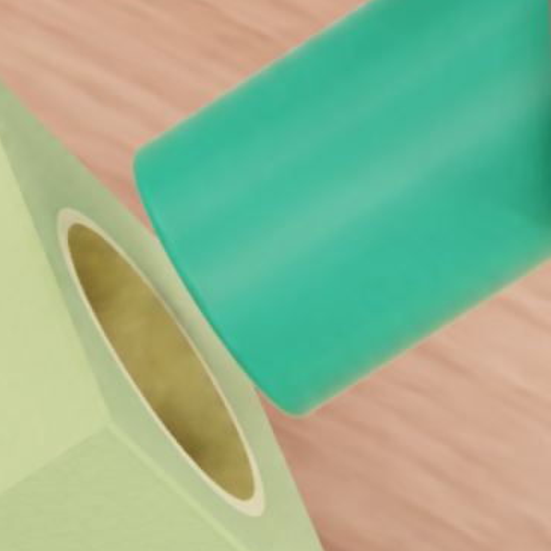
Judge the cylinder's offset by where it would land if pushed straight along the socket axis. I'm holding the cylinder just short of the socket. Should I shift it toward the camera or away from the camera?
I should shift it toward the camera.
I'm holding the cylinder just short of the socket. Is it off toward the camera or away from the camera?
It's off away from the camera.
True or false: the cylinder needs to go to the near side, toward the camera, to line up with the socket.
True
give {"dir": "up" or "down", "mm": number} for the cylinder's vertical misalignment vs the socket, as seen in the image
{"dir": "up", "mm": 3.2}
